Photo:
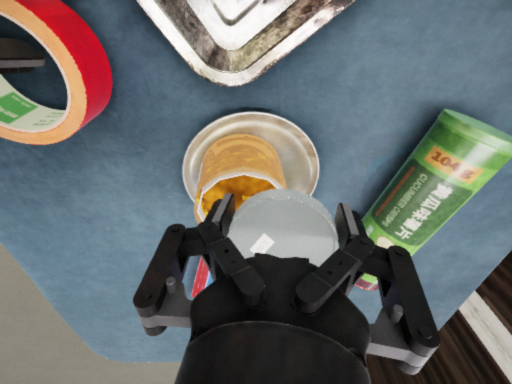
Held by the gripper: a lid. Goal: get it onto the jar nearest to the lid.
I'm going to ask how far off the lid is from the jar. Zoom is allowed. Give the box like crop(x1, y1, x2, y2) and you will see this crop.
crop(100, 94, 390, 384)
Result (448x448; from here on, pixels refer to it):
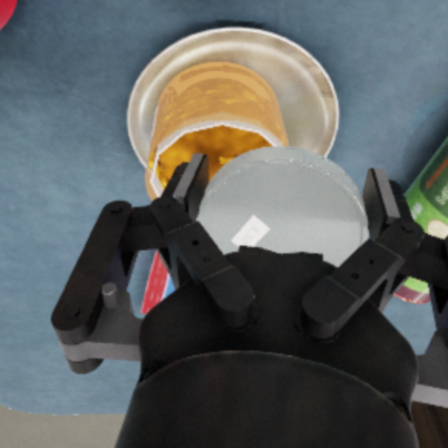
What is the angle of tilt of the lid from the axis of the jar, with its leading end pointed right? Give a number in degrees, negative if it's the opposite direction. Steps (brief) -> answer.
Leading end at (281, 221)
10 mm back along its center line: (280, 232)
If it were straight, that would be at (283, 236)
The difference has a component of 3.0 px left
At about 2.01 px/mm, that's 3.0 / 2.01 = 1.5 mm
Its rear end leans asin(1.5 / 10) = 9° that way, so its leading end points right
Final answer: 9
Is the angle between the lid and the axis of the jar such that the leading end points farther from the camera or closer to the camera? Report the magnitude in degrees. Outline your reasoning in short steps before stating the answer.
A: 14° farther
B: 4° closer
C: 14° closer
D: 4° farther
Leading end at (281, 221)
10 mm back along its center line: (280, 232)
If it were straight, that would be at (283, 236)
The difference has a component of 3.3 px closer to the camera
At about 1.33 px/mm, that's 3.3 / 1.33 = 2.5 mm
Its rear end leans asin(2.5 / 10) = 14° that way, so its leading end points farther from the camera
Final answer: A
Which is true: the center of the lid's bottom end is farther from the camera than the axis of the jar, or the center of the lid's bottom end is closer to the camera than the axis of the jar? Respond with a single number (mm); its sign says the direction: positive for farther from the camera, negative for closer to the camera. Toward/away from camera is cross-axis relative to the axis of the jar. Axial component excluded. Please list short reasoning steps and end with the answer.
Leading end at (281, 221), jar at (221, 181)
Gap along the axis ≈ 25.0 mm
Pushed straight on, it lands at (275, 188)
Its miss has a component of 12.2 px farther from the camera
Scale that way ≈ 1.32 px/mm
Offset = 12.2 / 1.32 = 9.2 mm
Final answer: 9.2
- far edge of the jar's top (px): (228, 228)
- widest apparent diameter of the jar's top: 139 px
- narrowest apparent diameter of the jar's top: 103 px
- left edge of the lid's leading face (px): (201, 222)
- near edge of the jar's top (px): (212, 123)
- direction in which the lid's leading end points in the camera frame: [0.12, -0.40, 0.91]
